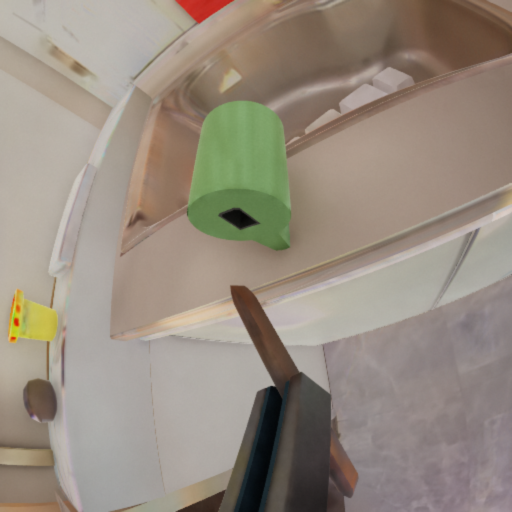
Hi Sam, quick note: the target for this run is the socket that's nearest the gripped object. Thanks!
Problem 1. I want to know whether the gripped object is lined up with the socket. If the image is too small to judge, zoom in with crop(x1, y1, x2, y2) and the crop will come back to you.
crop(120, 200, 330, 410)
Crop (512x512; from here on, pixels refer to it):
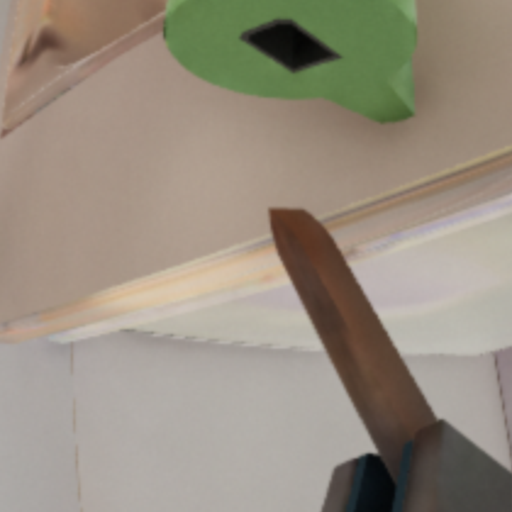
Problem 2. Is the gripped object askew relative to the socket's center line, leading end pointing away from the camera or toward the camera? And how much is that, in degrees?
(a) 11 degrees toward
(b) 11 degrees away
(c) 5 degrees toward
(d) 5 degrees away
d
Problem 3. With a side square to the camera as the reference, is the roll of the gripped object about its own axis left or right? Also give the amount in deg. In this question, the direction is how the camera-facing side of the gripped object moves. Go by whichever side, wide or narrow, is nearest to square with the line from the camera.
30 degrees left
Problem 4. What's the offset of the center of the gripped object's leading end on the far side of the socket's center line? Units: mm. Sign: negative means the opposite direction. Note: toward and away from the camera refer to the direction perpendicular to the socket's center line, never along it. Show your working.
Leading end at (285,208), socket at (290,46)
Gap along the axis ≈ 33.9 mm
Pushed straight in, it lands at (289,46)
Its miss has a component of 0.3 px away from the camera
Scale that way ≈ 2.43 px/mm
Offset = 0.3 / 2.43 = 0.1 mm
Answer: 0.1
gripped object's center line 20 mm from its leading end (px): (335,304)
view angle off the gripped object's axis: 72 degrees
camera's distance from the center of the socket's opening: 12.9 cm
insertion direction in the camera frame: [0.00, -0.93, 0.37]
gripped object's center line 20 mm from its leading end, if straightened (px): (283,317)
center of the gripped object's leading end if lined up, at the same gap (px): (285,208)
